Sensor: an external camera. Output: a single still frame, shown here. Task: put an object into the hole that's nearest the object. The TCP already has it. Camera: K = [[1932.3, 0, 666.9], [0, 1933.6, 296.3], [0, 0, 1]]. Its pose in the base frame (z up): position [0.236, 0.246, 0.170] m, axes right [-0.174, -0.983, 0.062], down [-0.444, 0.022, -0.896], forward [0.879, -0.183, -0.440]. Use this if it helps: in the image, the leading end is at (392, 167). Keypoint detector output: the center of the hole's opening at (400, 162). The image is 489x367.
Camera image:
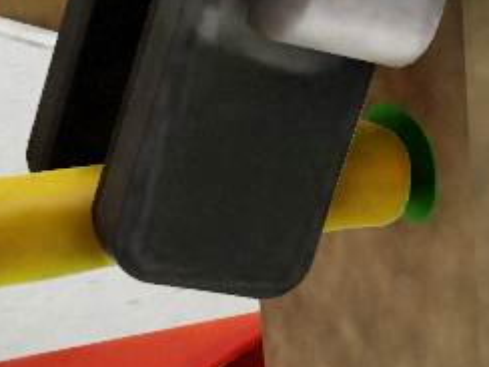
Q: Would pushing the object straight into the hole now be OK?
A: Not yet. Swing the object's tail end 3° down in the image, pivoting on its leading end. Move the object 2.3 mm away from the camera. Then slide it straight in.

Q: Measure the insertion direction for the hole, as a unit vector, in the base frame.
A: [0.45, -0.89, 0.00]

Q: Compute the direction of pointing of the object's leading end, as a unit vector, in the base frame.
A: [0.45, -0.89, -0.05]

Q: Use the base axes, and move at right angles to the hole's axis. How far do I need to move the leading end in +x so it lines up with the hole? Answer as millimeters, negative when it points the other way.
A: 2.0

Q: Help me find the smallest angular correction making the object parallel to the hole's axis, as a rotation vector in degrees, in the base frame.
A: [-3, -1, 0]
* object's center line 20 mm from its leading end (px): (222, 192)
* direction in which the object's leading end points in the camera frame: [0.80, -0.17, 0.58]
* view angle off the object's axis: 62°
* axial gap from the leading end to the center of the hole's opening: 2.3 mm
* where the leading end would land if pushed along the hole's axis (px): (410, 163)
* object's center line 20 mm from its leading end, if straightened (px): (223, 202)
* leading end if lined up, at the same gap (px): (382, 166)
